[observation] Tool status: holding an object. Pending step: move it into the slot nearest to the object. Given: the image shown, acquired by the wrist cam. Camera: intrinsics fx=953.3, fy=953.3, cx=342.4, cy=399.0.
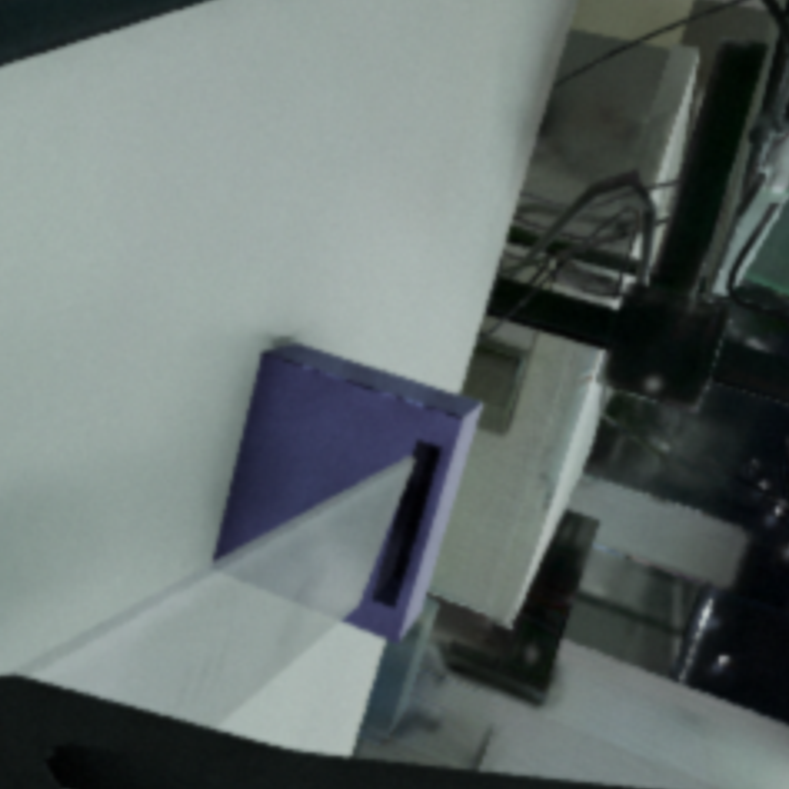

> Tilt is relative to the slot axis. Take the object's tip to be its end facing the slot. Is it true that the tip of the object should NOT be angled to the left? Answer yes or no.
no
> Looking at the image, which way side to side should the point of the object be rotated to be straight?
Left
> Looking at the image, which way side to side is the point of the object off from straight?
Right
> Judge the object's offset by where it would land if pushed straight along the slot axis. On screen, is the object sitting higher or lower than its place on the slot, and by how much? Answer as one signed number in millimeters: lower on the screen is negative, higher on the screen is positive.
+2.7 mm
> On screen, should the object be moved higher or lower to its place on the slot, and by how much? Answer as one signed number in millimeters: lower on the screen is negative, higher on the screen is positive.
-2.7 mm
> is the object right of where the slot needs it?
no
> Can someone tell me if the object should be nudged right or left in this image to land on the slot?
It should be nudged right.
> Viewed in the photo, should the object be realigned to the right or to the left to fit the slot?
Right
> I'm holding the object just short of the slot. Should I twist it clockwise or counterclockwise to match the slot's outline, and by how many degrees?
Counterclockwise, 6 degrees.
